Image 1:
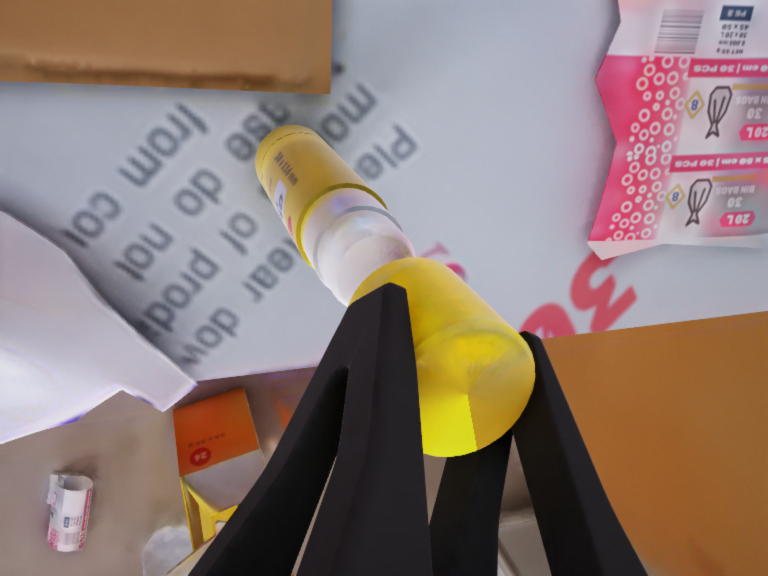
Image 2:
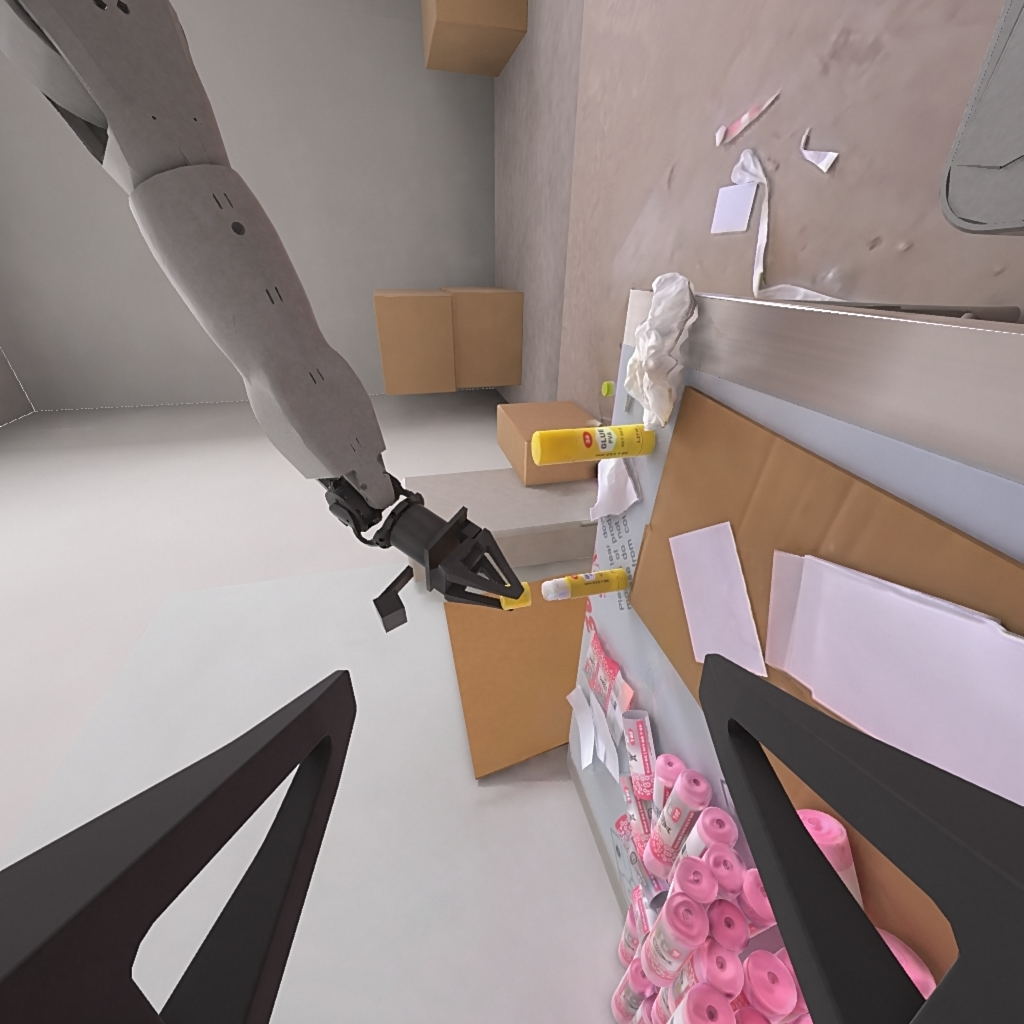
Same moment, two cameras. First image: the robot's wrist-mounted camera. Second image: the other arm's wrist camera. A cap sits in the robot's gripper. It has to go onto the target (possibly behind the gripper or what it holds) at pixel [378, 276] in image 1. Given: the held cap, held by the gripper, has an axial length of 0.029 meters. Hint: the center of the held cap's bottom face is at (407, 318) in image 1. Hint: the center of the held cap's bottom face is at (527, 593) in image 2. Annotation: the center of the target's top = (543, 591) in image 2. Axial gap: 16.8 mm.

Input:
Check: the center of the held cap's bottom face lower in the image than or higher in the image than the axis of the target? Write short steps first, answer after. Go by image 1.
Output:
Leading end at (407, 318), target at (378, 276)
Gap along the axis ≈ 16.8 mm
Pushed straight on, it lands at (381, 284)
Its miss has a component of 8.2 px toward the bottom of the picture
Scale that way ≈ 4.21 px/mm
Offset = 8.2 / 4.21 = 1.9 mm
Final answer: Lower

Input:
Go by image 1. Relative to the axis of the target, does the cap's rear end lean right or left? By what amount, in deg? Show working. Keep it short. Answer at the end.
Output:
Leading end at (407, 318)
20 mm back along its center line: (446, 367)
If it were straight, that would be at (445, 368)
The difference has a component of 0.7 px right
At about 5.44 px/mm, that's 0.7 / 5.44 = 0.1 mm
Its rear end leans asin(0.1 / 20) = 0° that way
Final answer: 0°
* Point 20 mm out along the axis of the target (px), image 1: (409, 316)
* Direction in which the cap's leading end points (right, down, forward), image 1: [-0.31, -0.39, 0.87]
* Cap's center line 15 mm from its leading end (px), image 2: (514, 595)
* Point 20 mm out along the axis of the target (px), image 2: (525, 594)
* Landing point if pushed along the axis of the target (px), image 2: (542, 591)
